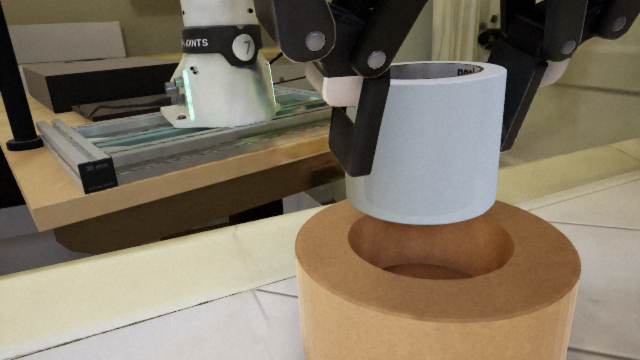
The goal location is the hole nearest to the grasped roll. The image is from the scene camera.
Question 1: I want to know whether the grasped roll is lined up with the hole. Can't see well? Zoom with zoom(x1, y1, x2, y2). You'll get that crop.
zoom(260, 10, 570, 320)
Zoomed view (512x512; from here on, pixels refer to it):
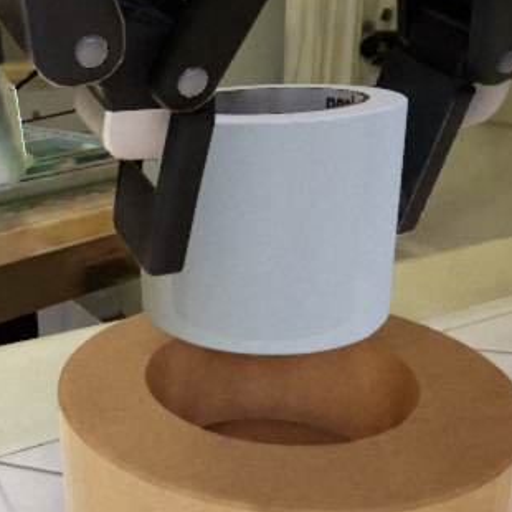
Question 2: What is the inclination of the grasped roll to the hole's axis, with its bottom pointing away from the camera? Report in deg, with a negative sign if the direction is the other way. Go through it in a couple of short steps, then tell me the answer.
Bottom at (261, 302)
30 mm back along its center line: (263, 179)
If it were straight, that would be at (265, 178)
The difference has a component of 0.8 px toward the camera
At about 0.92 px/mm, that's 0.8 / 0.92 = 0.9 mm
Its top leans asin(0.9 / 30) = 2° that way, so its bottom points away from the camera
So: 2
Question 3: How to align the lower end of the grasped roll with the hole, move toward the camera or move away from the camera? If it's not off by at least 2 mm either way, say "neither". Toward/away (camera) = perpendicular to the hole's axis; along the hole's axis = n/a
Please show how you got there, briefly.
Bottom at (261, 302), hole at (276, 373)
Gap along the axis ≈ 9.9 mm
Pushed straight in, it lands at (260, 340)
Its miss has a component of 32.0 px away from the camera
Scale that way ≈ 1.86 px/mm
Offset = 32.0 / 1.86 = 17.2 mm
So: toward
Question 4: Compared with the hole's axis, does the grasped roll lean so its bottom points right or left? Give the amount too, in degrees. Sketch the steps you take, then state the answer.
Bottom at (261, 302)
30 mm back along its center line: (263, 179)
If it were straight, that would be at (265, 178)
The difference has a component of 1.4 px left
At about 4.55 px/mm, that's 1.4 / 4.55 = 0.3 mm
Its top leans asin(0.3 / 30) = 1° that way, so its bottom points right
So: right, 1°
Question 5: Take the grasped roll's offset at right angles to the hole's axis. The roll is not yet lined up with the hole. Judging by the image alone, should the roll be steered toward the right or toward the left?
Toward the right
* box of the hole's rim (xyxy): [144, 321, 419, 445]
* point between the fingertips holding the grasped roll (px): (262, 247)
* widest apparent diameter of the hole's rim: 276 px
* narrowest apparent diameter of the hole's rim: 122 px
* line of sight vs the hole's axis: 63°
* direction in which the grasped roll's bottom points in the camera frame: [0.06, 0.93, 0.36]
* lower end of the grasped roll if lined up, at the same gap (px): (278, 332)
